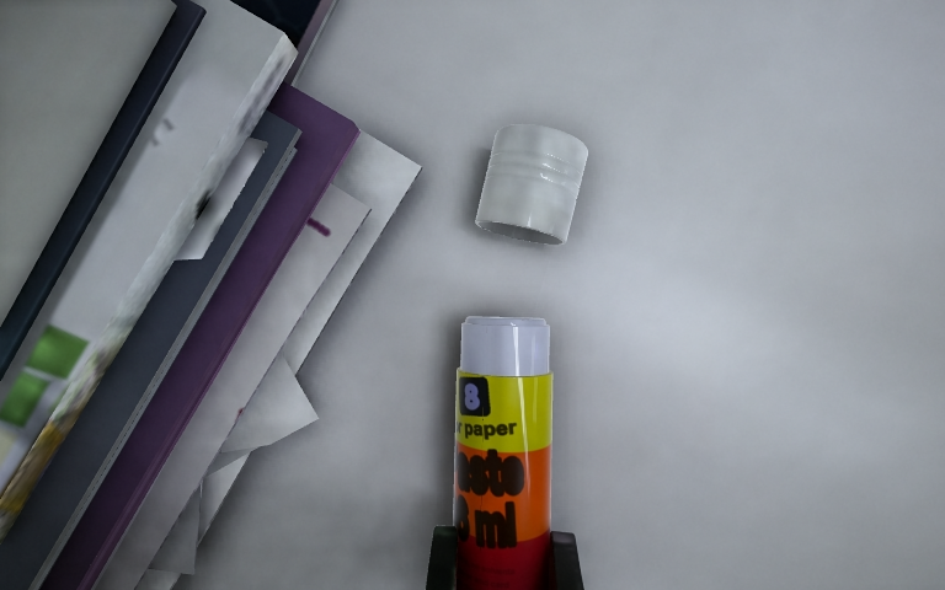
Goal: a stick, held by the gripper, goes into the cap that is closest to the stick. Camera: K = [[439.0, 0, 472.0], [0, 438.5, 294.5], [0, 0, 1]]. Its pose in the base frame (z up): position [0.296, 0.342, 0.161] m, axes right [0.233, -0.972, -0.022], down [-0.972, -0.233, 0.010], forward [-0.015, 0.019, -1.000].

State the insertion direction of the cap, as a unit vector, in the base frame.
[1.00, 0.00, 0.00]
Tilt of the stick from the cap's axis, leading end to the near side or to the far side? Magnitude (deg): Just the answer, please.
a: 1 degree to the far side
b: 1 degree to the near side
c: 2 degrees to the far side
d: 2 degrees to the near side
c
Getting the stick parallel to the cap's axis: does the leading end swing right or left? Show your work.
Leading end at (505, 317)
50 mm back along its center line: (502, 482)
If it were straight, that would be at (467, 474)
The difference has a component of 35.4 px right
At about 3.3 px/mm, that's 35.4 / 3.3 = 10.7 mm
Its tail end leans asin(10.7 / 50) = 12° that way, so its leading end points left
So: Right
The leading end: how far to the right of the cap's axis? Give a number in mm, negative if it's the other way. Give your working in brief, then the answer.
Leading end at (505, 317), cap at (519, 233)
Gap along the axis ≈ 26.5 mm
Pushed straight in, it lands at (525, 233)
Its miss has a component of 5.7 px right
Scale that way ≈ 3.24 px/mm
Offset = 5.7 / 3.24 = 1.8 mm
So: 1.8
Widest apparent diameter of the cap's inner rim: 87 px
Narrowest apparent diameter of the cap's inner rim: 13 px
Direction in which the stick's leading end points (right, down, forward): [0.02, -1.00, 0.04]
